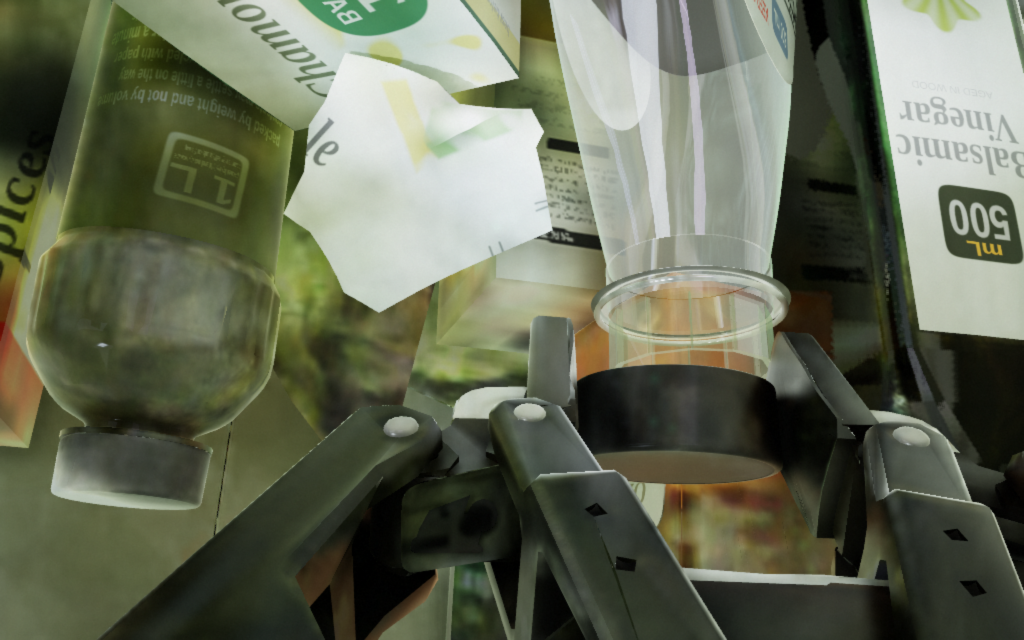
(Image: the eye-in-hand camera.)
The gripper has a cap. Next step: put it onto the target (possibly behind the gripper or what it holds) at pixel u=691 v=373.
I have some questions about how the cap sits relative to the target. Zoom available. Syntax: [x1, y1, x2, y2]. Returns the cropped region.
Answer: [460, 220, 880, 640]
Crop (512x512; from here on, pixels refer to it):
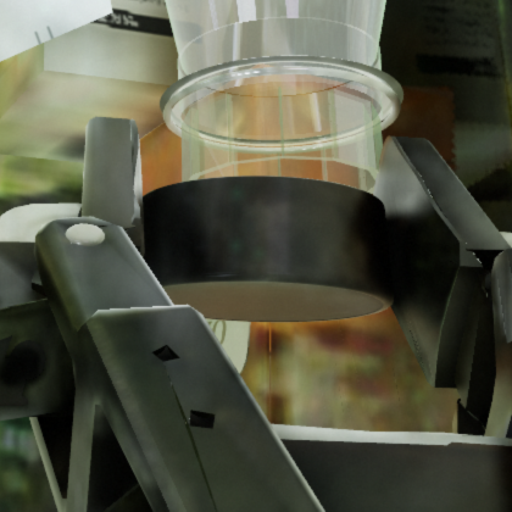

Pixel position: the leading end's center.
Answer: (257, 206)

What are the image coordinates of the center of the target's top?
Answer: (282, 187)

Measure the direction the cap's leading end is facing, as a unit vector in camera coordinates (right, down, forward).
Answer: [0.04, -0.95, 0.31]

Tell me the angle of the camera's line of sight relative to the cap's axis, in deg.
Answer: 76

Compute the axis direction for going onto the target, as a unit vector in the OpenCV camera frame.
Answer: [0.04, -0.94, 0.34]

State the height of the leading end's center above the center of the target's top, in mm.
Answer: 6

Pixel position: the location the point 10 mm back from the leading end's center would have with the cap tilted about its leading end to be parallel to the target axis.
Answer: (259, 269)

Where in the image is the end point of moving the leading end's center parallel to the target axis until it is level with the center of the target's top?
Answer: (256, 168)

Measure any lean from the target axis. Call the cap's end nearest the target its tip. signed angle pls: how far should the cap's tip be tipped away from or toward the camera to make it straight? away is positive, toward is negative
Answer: +2°

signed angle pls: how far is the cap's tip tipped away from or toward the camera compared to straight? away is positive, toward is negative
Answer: -2°

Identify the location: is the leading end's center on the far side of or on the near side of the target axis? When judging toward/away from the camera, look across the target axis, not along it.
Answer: Near side

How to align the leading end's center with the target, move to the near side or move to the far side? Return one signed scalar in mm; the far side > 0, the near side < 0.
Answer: 11

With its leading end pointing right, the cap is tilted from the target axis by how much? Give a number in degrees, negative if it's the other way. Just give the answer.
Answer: 1

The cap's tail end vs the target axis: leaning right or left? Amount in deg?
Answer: 1° left
